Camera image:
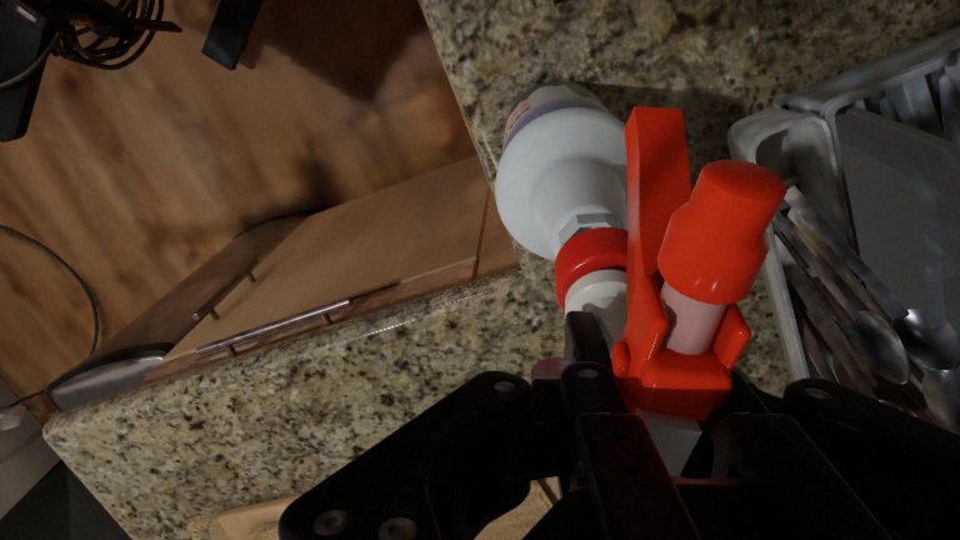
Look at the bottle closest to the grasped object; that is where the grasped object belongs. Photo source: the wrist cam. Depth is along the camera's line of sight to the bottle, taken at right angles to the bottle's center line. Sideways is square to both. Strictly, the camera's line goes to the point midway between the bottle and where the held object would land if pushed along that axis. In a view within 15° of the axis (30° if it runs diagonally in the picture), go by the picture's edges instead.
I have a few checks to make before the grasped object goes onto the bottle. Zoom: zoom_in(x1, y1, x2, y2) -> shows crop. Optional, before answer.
zoom_in(380, 110, 770, 500)
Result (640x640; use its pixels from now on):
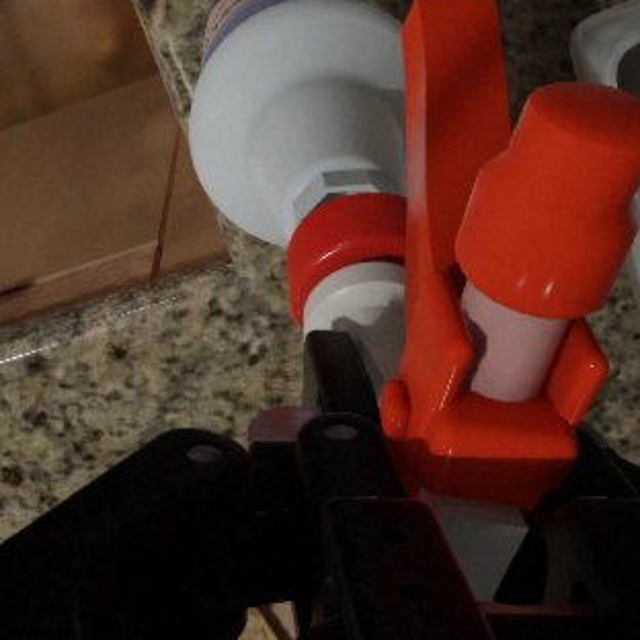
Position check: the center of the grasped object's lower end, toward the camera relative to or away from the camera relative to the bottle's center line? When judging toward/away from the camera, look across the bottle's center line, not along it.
Toward
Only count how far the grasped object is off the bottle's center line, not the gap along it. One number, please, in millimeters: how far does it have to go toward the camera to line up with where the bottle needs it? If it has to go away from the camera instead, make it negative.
-8 mm
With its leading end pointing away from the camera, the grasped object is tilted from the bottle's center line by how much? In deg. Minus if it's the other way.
-14
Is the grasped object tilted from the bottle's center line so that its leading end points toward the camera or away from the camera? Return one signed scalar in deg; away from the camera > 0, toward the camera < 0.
-14
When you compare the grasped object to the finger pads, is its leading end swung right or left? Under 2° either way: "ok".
ok
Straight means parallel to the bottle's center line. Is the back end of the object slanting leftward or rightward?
It slants leftward.
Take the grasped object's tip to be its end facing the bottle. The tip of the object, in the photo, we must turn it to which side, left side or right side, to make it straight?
left
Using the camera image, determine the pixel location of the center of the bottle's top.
(349, 235)
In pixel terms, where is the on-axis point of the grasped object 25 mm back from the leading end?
(379, 338)
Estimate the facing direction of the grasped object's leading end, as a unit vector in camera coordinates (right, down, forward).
[0.06, -0.64, 0.77]
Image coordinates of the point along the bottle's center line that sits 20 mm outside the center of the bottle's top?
(360, 270)
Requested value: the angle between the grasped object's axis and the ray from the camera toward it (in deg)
40°
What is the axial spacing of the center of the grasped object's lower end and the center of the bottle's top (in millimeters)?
30 mm
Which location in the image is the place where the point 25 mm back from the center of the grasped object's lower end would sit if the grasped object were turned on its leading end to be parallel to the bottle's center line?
(383, 311)
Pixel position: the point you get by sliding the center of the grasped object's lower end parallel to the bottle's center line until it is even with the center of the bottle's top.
(348, 205)
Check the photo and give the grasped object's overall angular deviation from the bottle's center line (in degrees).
15°
